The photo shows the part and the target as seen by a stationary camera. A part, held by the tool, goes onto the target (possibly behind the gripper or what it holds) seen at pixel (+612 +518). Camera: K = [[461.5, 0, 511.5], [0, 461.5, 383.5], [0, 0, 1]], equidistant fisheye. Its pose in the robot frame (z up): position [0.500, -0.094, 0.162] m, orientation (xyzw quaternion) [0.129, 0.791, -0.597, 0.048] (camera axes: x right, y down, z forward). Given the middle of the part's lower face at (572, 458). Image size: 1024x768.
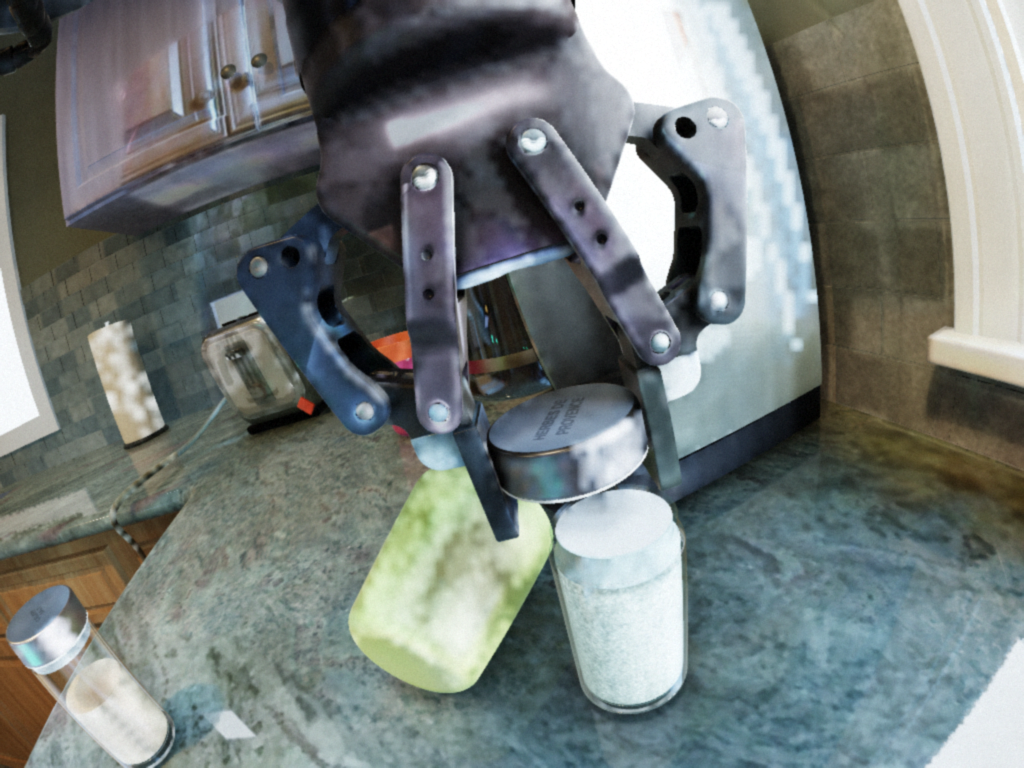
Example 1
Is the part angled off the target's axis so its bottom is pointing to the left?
No
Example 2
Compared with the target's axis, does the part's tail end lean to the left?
Yes
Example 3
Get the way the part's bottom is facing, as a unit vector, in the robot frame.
[-0.06, 0.01, -1.00]
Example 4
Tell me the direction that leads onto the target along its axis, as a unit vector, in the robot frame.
[0.00, 0.00, -1.00]
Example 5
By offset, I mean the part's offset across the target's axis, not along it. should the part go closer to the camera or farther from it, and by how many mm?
closer to the camera, 1 mm
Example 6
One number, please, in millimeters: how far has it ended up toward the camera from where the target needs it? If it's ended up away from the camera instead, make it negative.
-1 mm
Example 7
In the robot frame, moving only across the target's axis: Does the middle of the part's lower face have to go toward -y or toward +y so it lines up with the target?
+y
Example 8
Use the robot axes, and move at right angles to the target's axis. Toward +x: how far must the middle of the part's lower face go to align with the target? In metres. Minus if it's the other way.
-0.008
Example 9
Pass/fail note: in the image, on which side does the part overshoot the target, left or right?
Left
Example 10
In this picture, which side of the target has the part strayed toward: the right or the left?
It has strayed toward the left.
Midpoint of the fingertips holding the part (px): (586, 506)
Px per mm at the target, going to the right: 3.2
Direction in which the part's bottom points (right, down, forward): [0.28, 0.92, 0.28]
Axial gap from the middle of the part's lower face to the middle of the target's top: 0.022 m
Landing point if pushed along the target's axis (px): (585, 520)
